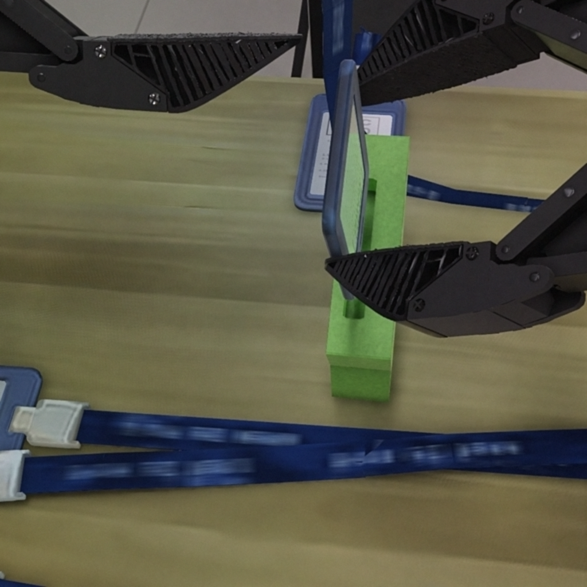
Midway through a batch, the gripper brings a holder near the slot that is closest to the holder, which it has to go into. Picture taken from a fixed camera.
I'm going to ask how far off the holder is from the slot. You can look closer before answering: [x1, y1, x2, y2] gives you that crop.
[270, 80, 550, 360]
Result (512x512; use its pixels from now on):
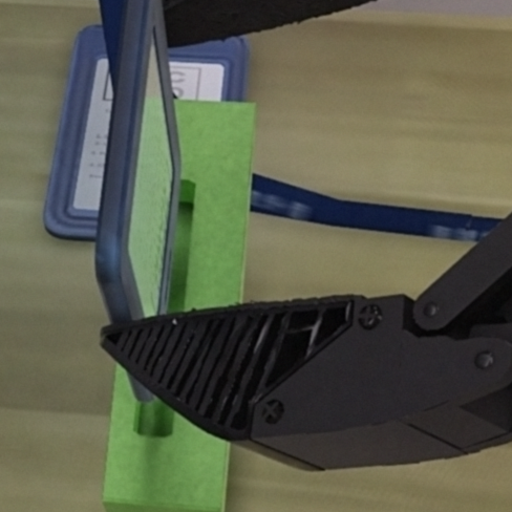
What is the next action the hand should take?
It's lined up and straight, so slide it straight in.
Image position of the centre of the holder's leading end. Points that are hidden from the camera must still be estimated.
(160, 285)
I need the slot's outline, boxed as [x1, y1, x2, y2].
[132, 177, 196, 438]
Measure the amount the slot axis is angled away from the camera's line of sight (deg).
18
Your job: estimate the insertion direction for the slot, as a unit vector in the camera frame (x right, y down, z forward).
[0.11, 0.25, 0.96]
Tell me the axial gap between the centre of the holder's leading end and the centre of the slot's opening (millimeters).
16.5
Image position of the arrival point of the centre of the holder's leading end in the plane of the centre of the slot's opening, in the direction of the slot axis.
(162, 304)
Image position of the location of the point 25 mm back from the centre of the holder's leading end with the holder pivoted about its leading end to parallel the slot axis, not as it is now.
(156, 253)
